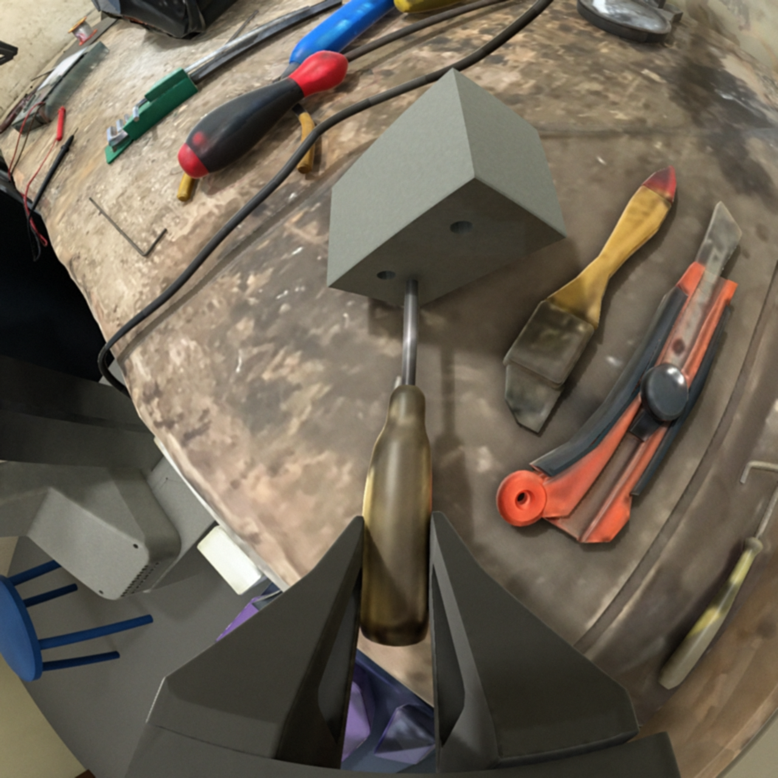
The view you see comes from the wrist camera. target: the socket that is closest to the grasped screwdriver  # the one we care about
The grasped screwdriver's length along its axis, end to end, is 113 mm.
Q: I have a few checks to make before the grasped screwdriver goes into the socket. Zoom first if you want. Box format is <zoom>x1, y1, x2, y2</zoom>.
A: <zoom>370, 240, 480, 350</zoom>
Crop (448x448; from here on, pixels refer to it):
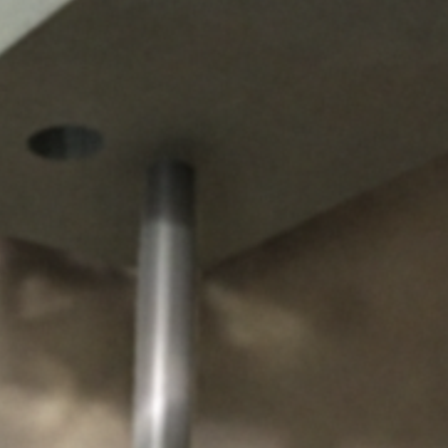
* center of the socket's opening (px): (66, 143)
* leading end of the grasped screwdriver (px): (171, 164)
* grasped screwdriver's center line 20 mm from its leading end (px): (166, 383)
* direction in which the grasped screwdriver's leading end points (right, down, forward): [0.04, -0.96, 0.28]
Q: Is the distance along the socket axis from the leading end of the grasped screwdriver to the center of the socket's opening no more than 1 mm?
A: yes
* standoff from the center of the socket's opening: 0.8 mm
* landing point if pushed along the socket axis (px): (170, 155)
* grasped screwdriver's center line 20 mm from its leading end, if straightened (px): (180, 392)
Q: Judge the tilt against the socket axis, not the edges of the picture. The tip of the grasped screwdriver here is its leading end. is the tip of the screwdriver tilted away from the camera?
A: yes
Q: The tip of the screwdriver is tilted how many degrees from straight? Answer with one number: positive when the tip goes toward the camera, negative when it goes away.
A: -6°
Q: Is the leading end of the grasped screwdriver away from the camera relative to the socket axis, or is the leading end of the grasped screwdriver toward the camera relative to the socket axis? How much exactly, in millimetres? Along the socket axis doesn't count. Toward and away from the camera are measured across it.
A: away, 2.9 mm
